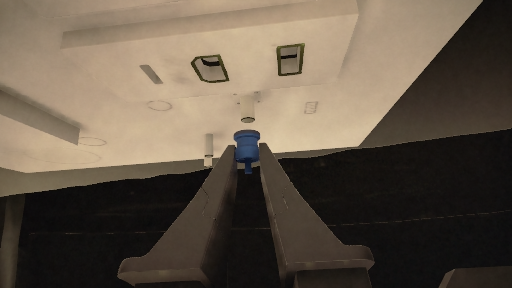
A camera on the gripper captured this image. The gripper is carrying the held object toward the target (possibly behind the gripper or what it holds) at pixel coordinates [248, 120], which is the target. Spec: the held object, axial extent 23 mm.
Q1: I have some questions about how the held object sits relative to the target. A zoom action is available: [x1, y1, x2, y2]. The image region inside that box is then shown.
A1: [190, 80, 300, 190]
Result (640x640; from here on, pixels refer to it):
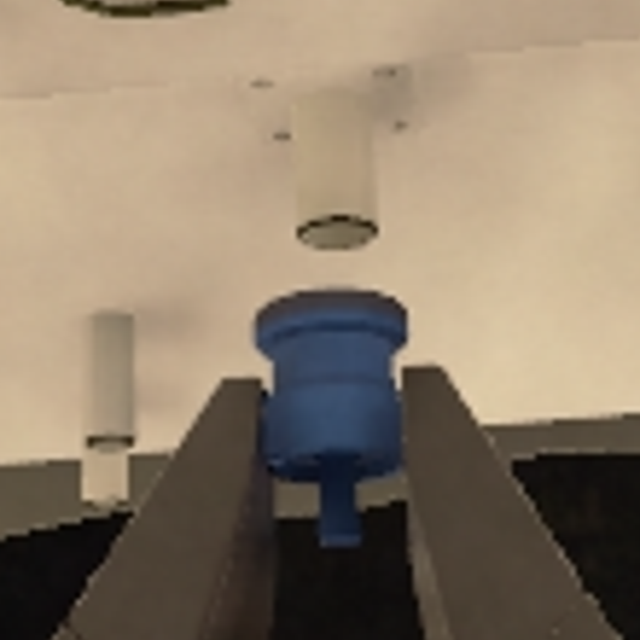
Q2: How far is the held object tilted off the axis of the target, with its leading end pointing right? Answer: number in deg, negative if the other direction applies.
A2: 0
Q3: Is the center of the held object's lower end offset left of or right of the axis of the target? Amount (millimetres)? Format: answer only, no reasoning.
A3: left, 1.1 mm
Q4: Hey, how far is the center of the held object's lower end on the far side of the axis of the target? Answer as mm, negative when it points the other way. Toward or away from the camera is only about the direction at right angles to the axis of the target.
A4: -11.0
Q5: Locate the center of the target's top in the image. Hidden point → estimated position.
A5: (338, 236)
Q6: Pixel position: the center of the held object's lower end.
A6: (330, 311)
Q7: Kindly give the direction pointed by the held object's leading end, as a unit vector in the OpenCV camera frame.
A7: [-0.05, -0.95, 0.31]
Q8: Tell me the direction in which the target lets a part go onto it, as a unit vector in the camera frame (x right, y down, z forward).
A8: [-0.05, -0.95, 0.30]
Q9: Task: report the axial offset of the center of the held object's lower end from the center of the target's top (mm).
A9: 12.2 mm
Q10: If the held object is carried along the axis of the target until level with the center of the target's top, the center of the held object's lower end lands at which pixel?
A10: (324, 194)
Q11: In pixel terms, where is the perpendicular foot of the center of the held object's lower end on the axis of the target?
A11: (343, 347)
